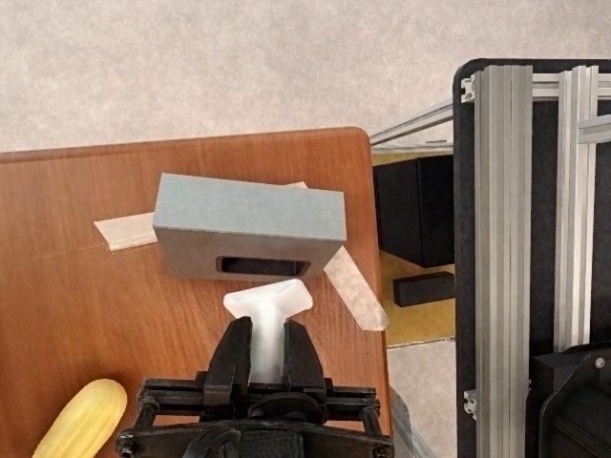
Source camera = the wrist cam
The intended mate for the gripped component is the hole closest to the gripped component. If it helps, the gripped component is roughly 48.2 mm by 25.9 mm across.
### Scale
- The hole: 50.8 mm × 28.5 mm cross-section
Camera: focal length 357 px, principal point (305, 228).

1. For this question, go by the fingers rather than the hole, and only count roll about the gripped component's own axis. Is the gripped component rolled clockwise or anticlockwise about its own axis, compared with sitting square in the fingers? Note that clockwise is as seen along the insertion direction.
Anticlockwise
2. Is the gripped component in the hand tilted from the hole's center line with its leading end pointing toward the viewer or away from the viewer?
Away
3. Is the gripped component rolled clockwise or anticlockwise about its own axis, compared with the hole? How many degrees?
31 degrees anticlockwise
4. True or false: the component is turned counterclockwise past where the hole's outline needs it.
True
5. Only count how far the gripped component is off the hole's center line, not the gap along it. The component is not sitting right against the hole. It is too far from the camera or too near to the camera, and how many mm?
Too near to the camera, by 7.0 mm.
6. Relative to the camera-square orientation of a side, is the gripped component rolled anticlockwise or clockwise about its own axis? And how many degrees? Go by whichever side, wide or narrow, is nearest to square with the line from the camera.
24 degrees anticlockwise
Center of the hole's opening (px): (262, 267)
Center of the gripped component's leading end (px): (268, 297)
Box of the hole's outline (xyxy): [221, 256, 307, 276]
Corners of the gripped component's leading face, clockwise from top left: (221, 294), (299, 276), (314, 300), (241, 315)
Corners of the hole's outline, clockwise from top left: (221, 256), (307, 262), (297, 276), (221, 272)
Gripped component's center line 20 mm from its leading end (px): (267, 328)
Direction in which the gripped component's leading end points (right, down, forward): [-0.03, -0.73, 0.68]
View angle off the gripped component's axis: 58 degrees
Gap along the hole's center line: 21.1 mm
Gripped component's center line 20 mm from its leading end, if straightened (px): (267, 332)
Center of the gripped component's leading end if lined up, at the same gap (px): (261, 300)
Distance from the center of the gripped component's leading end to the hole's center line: 8.2 mm
